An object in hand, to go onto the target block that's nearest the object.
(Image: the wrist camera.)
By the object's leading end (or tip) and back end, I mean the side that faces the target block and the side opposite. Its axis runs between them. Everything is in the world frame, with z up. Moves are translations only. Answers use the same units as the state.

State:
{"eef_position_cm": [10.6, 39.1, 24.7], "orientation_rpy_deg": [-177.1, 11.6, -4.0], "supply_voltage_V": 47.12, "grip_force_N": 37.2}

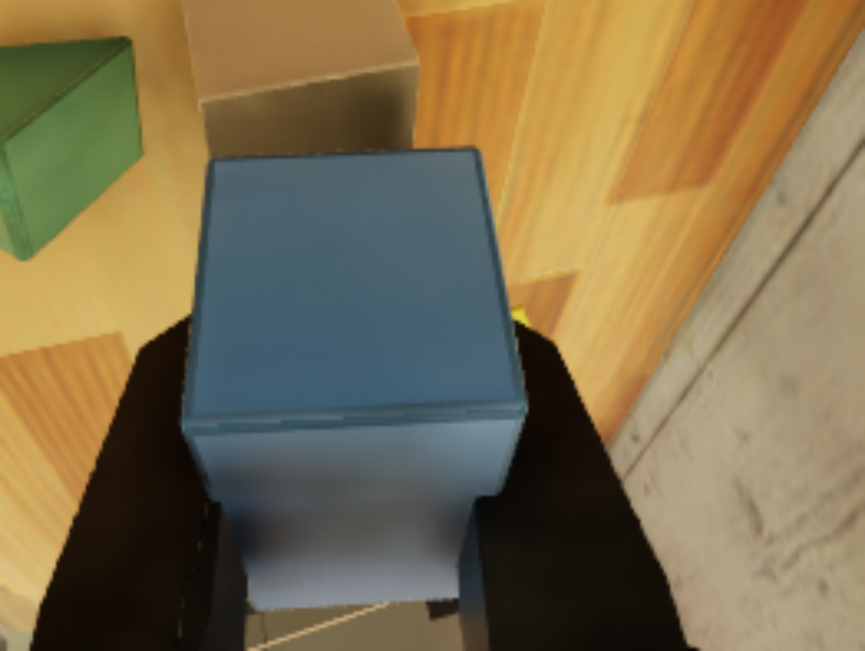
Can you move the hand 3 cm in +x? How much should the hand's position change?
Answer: [3.0, 0.0, 0.0]
